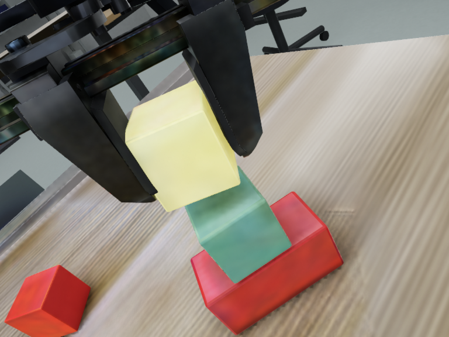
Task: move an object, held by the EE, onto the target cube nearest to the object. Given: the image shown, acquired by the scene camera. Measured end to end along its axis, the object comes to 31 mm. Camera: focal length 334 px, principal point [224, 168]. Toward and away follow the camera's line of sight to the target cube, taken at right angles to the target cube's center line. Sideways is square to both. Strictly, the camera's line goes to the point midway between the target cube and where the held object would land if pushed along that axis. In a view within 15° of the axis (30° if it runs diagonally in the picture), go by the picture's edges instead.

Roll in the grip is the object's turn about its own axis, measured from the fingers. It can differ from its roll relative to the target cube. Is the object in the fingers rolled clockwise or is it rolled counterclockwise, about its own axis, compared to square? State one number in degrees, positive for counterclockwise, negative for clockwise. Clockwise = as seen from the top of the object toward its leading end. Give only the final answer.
-10
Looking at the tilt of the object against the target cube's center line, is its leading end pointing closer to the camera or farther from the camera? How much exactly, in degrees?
1° closer
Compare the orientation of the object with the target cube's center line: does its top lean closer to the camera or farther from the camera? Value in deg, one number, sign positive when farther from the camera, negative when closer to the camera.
1
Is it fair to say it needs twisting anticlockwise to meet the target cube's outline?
Yes
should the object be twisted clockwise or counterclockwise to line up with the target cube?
counterclockwise
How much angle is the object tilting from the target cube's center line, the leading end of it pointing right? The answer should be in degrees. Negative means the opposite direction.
-5
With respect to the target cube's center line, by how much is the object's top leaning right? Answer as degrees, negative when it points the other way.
5
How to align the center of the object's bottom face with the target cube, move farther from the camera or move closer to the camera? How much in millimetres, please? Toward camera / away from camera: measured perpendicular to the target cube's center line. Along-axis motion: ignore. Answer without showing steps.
3.4 mm closer
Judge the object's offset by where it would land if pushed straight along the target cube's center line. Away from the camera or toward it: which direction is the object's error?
Away from the camera.
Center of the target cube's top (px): [219, 199]
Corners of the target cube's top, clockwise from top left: [181, 200], [237, 162], [265, 199], [198, 244]
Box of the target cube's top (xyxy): [181, 162, 265, 244]
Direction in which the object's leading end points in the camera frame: [0.39, 0.75, 0.54]
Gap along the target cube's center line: 11.7 mm
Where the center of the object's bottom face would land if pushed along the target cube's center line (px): [216, 195]
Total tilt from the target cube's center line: 5°
